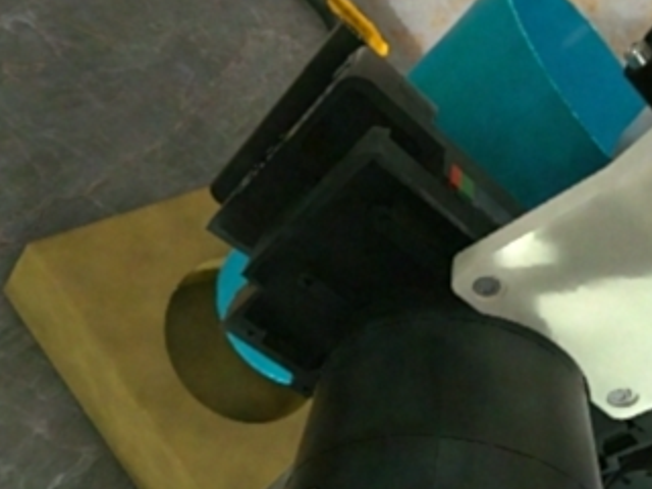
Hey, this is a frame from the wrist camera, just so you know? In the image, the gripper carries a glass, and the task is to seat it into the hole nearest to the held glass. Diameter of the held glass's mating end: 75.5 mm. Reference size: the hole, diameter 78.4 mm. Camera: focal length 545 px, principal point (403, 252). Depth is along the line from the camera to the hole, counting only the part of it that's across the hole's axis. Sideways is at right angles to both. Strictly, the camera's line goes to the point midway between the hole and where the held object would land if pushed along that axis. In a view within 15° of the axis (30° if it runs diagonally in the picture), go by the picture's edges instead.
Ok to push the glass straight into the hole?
Not yet. Move the glass 21 mm to the near side. Then push it straight in.
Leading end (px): (293, 306)
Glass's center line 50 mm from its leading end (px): (357, 259)
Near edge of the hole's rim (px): (182, 384)
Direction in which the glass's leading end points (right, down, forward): [-0.66, 0.45, 0.60]
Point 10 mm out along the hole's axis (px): (264, 327)
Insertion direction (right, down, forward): [-0.66, 0.44, 0.61]
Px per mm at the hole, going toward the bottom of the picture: 2.2
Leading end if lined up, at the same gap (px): (262, 328)
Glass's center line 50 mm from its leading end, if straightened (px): (357, 260)
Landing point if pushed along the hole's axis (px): (283, 313)
